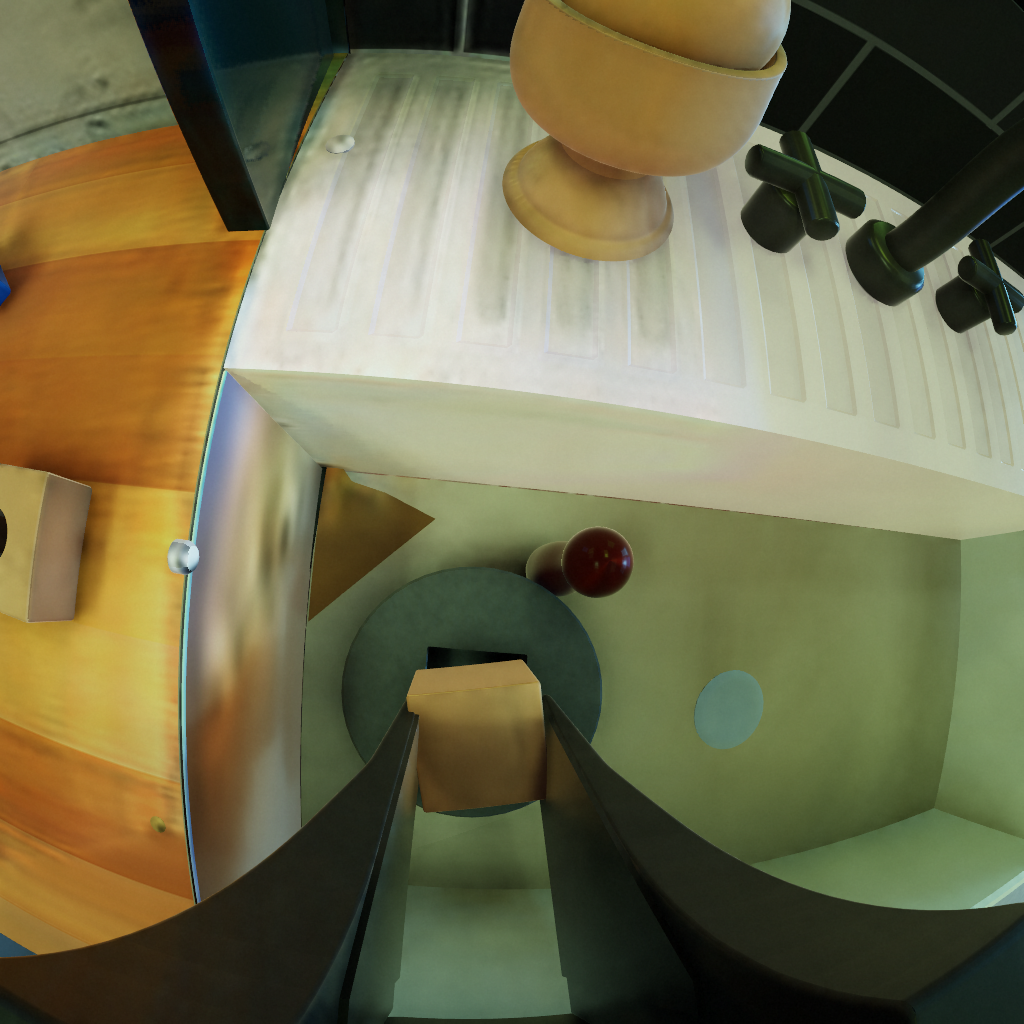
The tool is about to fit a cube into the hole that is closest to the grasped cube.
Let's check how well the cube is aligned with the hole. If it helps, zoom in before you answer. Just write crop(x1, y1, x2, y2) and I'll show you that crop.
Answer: crop(370, 590, 580, 800)
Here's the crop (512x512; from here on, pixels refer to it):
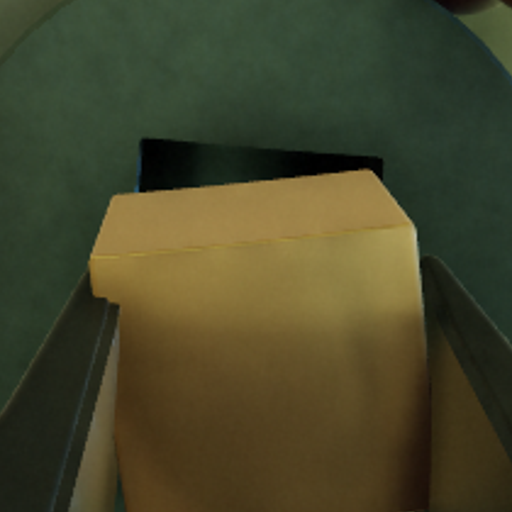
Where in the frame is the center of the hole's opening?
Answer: [252, 265]
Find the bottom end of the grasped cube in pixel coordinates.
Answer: [256, 305]
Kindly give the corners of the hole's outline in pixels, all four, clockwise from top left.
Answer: [139, 136], [384, 157], [363, 385], [121, 368]
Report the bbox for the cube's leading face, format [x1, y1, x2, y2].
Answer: [110, 167, 397, 433]
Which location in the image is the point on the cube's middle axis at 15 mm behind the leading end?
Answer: [262, 345]
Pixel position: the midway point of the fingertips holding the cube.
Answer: [256, 271]
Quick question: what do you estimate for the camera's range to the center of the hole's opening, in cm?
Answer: 15.9 cm
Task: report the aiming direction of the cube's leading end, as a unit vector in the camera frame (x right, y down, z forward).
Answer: [-0.11, 0.11, 0.99]
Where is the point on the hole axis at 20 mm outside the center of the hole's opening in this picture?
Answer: [262, 304]
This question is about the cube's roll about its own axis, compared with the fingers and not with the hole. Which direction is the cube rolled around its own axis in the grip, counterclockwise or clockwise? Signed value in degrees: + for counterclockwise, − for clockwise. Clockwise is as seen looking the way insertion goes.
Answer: 9
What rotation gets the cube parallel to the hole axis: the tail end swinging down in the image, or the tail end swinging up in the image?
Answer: Up
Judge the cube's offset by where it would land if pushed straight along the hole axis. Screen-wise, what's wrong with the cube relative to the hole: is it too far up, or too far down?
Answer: It's too far down on the screen.
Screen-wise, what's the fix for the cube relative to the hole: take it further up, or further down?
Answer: Take it further up on the screen.
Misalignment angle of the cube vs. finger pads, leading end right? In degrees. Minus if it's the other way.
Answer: 0
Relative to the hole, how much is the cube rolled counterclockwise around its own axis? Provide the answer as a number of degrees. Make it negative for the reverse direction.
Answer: 11
